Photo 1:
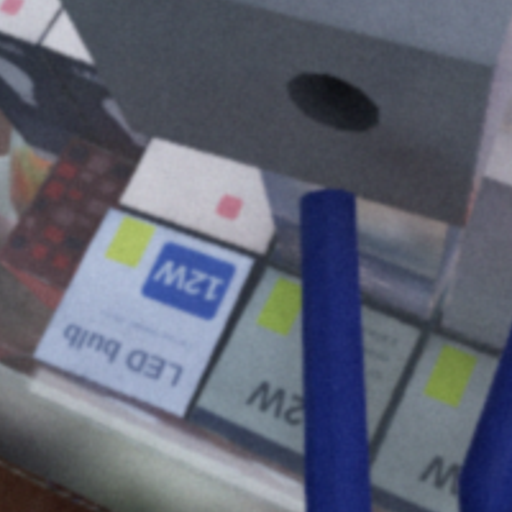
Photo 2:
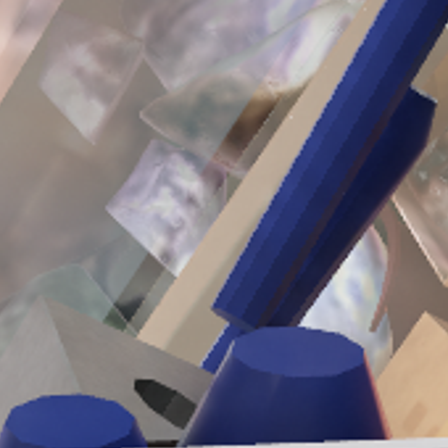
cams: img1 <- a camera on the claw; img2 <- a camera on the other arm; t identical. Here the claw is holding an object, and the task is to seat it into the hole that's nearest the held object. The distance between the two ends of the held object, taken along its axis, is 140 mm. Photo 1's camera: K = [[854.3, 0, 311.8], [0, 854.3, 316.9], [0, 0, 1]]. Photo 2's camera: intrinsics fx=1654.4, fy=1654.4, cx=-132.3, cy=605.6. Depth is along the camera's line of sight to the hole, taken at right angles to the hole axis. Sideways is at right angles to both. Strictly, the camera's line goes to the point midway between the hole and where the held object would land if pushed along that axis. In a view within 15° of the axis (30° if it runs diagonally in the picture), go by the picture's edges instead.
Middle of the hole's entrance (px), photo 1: [332, 103]
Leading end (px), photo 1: [328, 198]
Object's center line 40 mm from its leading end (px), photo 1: [338, 492]
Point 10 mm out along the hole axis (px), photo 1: [308, 163]
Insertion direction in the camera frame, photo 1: [0.35, -0.90, 0.27]
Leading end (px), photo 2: [234, 321]
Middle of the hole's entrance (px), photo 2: [175, 407]
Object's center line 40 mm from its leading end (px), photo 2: [388, 58]
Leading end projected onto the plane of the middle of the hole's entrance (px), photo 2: [181, 400]
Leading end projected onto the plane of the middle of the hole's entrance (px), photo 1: [359, 118]

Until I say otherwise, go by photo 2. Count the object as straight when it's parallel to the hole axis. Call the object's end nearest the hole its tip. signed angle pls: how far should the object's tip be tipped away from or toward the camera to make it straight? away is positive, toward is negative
+22°

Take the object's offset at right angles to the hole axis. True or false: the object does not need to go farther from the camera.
True

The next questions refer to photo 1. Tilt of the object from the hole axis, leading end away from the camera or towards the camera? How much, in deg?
Towards, 1 degree

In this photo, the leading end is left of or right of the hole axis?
Right

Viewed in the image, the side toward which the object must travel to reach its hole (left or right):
Left
